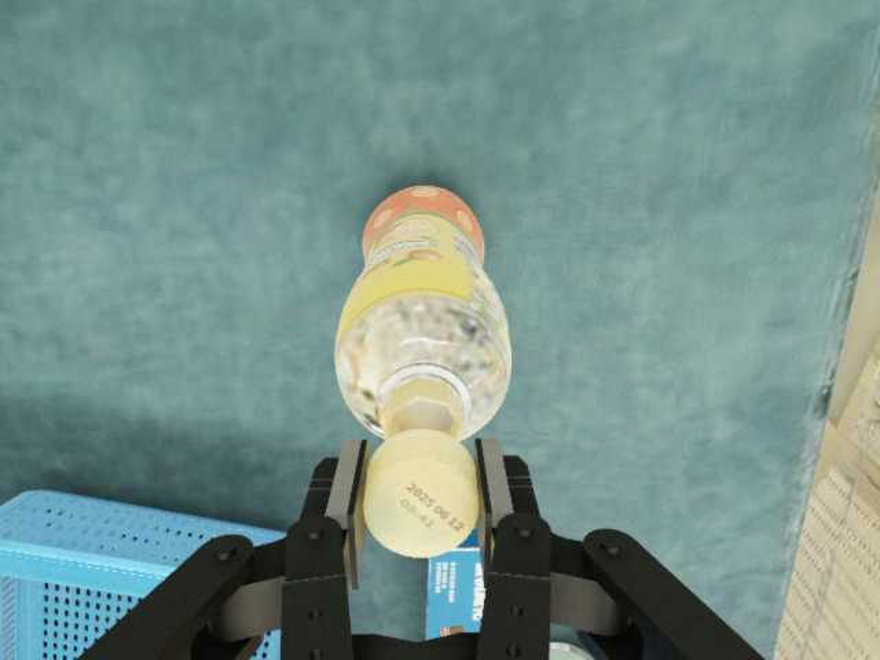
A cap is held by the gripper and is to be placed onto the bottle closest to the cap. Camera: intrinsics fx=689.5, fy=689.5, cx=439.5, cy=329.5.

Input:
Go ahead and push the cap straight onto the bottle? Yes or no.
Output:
No. Tilt the cap's rear end 4.6 deg away from the camera, pivoting on its leading end. Then slide it straight on.
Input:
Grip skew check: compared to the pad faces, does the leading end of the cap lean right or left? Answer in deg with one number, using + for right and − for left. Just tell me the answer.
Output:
-0.1
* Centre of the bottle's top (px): (423, 431)
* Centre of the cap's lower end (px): (421, 477)
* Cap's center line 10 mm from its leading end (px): (421, 497)
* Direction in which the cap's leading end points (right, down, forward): [-0.01, -0.33, 0.94]
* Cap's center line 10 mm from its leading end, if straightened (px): (421, 499)
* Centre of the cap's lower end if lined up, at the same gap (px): (423, 476)
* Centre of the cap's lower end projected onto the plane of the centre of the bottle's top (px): (421, 432)
